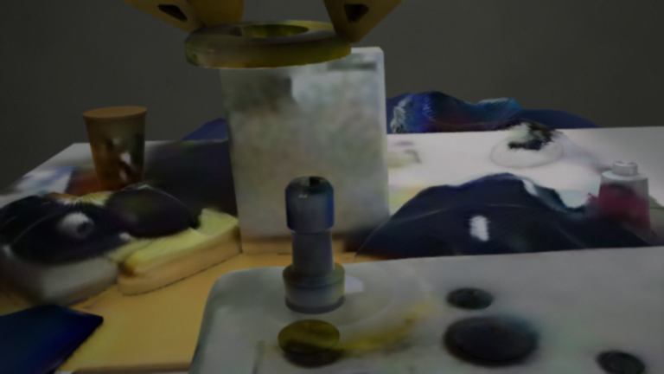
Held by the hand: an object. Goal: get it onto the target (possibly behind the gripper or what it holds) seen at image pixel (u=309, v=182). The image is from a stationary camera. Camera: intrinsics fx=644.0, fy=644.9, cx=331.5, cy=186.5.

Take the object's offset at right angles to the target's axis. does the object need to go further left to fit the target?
no
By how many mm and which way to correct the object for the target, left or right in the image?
7.8 mm right
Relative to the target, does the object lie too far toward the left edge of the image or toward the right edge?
It lies too far toward the left edge.
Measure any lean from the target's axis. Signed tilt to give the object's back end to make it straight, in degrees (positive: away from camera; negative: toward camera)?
+2°
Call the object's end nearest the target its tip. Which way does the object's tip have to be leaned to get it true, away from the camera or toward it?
Toward
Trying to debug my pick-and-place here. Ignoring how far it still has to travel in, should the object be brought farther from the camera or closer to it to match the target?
Closer
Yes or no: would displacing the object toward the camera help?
Yes
